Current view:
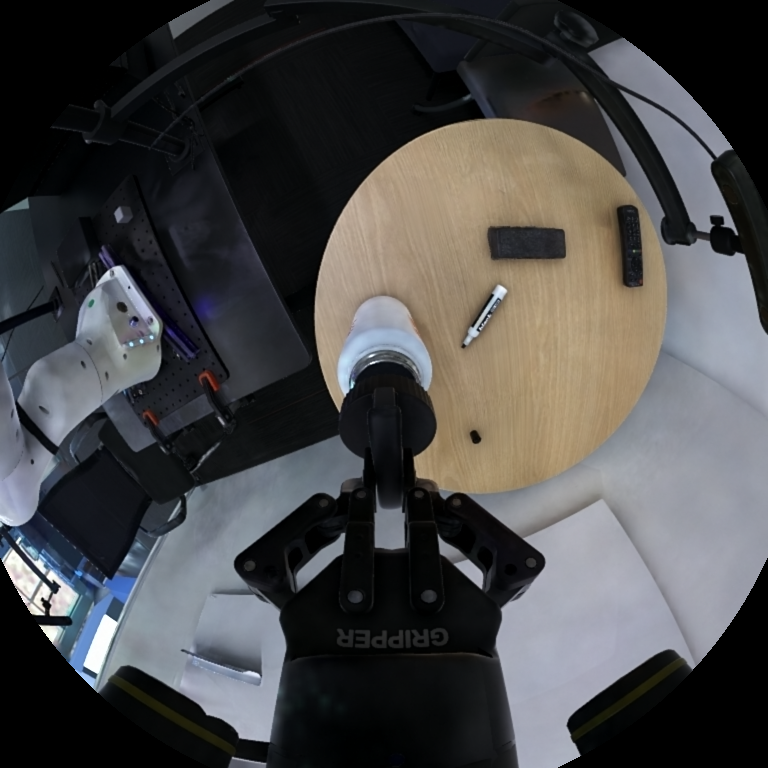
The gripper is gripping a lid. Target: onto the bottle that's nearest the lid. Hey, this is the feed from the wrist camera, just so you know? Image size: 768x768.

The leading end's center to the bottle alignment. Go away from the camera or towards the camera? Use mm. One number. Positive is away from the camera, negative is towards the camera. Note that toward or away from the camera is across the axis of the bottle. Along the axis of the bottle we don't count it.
-0.8

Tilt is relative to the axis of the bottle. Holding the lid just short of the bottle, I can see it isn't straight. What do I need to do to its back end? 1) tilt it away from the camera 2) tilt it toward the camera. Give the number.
2

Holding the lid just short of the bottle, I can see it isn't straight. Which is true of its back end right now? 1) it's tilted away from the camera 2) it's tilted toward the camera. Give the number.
1

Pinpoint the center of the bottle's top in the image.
(385, 391)

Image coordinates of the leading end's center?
(387, 412)

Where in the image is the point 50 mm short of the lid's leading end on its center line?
(388, 463)

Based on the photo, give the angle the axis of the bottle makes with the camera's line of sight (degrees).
28 deg

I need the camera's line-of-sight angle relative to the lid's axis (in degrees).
39 deg

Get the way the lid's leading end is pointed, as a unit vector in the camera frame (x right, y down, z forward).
[-0.01, -0.55, 0.83]

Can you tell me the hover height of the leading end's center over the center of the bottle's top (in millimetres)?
30.8 mm

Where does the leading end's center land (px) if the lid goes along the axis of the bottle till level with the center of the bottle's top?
(386, 392)

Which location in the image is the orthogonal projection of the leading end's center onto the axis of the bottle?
(386, 411)
